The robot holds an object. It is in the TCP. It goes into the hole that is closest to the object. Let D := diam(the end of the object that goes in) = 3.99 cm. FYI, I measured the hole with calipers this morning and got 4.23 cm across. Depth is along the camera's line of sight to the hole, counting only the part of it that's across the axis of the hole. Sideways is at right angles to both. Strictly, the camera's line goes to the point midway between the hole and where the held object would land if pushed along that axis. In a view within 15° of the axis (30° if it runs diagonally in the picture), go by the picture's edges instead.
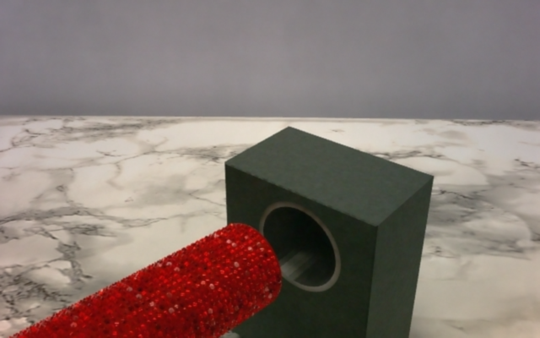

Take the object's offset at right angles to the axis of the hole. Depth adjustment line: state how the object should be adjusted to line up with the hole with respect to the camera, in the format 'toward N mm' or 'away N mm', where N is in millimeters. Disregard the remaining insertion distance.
toward 2.7 mm
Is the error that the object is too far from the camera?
Yes
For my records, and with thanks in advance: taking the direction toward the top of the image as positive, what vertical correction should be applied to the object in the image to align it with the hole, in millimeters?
-7.5 mm
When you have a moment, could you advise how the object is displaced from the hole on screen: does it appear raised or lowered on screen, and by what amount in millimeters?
Raised, 7.5 mm
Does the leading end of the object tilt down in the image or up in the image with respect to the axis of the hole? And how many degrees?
down, 6°
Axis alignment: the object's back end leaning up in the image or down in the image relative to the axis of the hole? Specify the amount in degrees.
up, 6°
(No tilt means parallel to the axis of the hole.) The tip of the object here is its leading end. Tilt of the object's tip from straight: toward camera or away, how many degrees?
Toward, 3°
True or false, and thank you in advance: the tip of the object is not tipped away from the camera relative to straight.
True
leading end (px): [253, 260]
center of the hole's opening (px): [298, 247]
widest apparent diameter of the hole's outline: 90 px
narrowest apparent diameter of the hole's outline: 58 px
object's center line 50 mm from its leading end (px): [162, 314]
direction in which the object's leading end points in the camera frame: [0.71, -0.33, 0.62]
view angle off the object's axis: 57°
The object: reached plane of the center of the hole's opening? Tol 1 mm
no
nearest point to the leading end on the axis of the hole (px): [266, 272]
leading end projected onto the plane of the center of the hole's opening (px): [285, 236]
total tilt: 6°
